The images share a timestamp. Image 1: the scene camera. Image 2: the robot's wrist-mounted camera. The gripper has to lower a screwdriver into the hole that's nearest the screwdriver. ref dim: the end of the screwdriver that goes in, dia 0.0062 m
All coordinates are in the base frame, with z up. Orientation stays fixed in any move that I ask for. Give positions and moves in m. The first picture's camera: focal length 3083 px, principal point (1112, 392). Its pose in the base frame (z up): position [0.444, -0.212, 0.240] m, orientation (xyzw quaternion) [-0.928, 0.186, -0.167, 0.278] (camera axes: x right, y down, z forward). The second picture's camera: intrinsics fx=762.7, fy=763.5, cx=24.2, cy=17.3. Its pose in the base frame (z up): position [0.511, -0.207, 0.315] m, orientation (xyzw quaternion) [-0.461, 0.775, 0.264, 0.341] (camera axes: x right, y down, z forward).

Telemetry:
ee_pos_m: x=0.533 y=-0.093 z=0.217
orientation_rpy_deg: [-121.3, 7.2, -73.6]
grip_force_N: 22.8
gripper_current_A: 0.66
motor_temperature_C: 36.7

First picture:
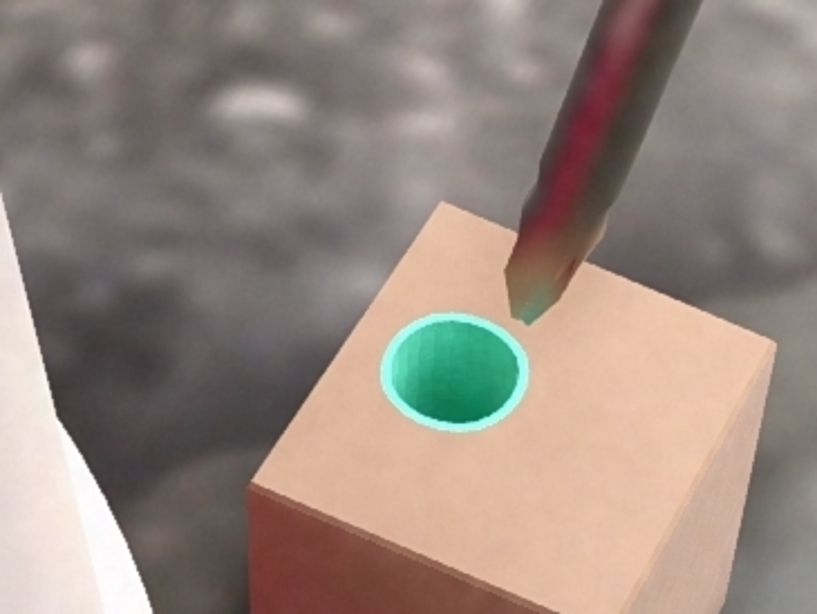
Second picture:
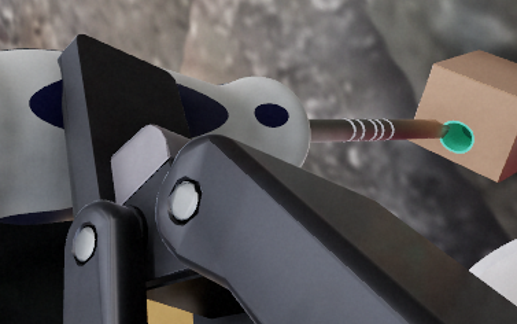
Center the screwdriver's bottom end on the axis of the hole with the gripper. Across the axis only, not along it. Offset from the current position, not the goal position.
x=-0.004 y=0.003 z=0.000
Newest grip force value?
22.8 N
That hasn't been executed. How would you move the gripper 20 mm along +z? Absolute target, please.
x=0.533 y=-0.093 z=0.237
